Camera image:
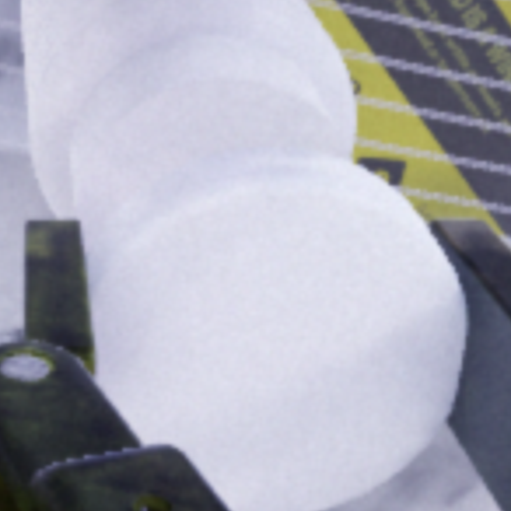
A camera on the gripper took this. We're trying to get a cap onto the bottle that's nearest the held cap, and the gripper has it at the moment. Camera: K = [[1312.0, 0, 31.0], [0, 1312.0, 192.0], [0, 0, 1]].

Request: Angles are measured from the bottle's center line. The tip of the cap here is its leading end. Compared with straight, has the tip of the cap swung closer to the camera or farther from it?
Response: farther
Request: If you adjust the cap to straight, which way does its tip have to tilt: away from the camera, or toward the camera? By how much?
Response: Toward the camera, 2.5 degrees
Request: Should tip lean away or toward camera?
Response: toward
